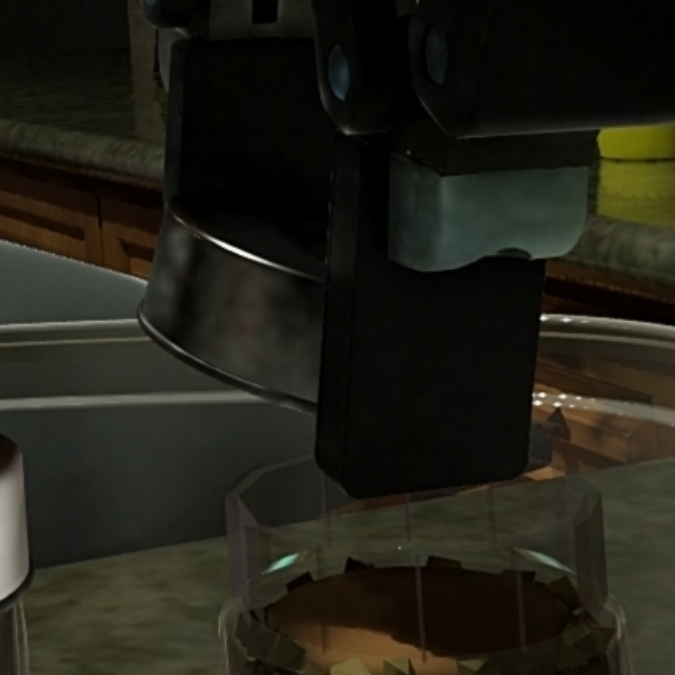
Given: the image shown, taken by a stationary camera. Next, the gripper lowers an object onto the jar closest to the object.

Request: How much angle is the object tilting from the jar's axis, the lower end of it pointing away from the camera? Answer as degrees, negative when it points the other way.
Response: 4
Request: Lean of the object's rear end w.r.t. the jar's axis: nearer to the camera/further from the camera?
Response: Nearer
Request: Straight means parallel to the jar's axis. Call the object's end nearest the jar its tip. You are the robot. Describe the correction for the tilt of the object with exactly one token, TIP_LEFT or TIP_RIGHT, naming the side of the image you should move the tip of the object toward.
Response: TIP_RIGHT
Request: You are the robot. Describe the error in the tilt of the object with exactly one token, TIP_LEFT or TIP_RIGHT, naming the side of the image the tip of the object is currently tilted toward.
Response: TIP_LEFT
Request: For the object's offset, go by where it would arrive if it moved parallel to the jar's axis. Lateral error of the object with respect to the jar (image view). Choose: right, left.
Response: Left
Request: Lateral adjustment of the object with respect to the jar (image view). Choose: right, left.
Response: Right
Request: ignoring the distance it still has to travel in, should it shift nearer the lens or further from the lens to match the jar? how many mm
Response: nearer the lens, 23 mm
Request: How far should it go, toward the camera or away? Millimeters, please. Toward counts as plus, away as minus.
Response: +23 mm
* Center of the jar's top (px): (409, 492)
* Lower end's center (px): (323, 362)
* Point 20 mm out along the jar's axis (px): (395, 297)
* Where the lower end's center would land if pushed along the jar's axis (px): (328, 437)
